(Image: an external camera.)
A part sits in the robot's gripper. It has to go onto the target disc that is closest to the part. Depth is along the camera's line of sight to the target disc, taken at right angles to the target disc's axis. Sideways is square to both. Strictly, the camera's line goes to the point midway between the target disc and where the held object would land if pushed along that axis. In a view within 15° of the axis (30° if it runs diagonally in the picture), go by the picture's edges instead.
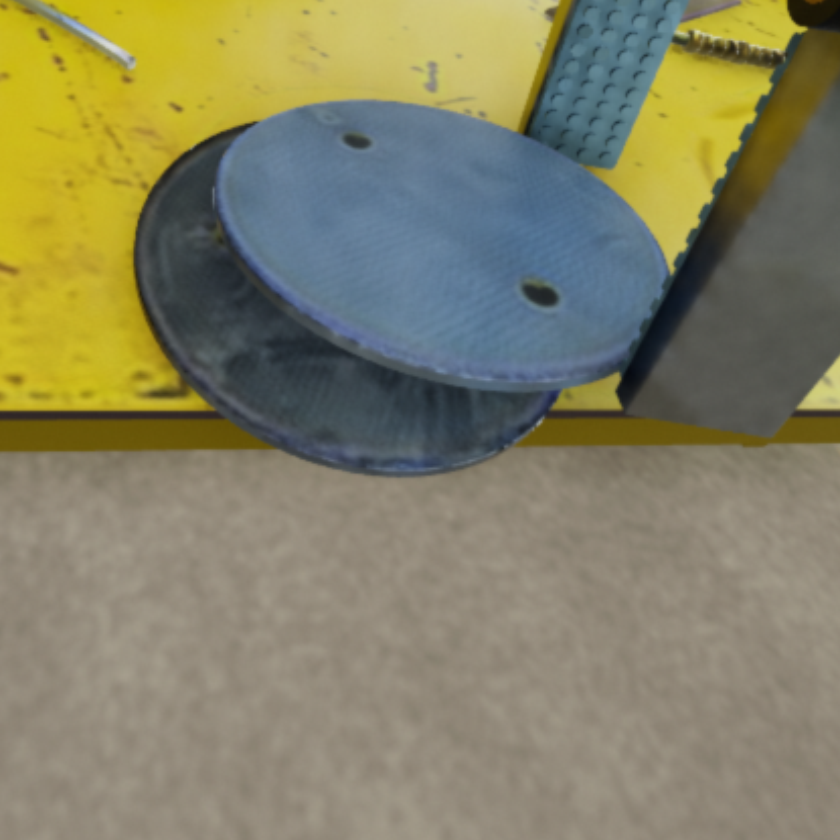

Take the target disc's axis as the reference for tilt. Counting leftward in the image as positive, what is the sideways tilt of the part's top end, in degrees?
6°
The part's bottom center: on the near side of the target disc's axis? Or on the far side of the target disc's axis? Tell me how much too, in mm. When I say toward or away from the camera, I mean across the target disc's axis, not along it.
9.7 mm to the far side
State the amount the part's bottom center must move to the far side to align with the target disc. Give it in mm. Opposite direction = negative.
-9.7
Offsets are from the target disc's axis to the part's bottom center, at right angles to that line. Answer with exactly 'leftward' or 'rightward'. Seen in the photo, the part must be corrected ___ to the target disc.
leftward
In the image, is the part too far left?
No
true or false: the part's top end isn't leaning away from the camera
false
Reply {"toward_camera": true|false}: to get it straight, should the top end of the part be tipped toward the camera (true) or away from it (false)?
{"toward_camera": true}
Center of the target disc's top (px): (357, 259)
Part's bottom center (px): (435, 218)
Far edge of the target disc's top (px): (415, 137)
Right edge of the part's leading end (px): (668, 295)
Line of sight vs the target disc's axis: 44°
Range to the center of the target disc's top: 16.5 cm
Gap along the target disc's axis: 9.5 mm
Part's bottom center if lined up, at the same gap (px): (370, 227)
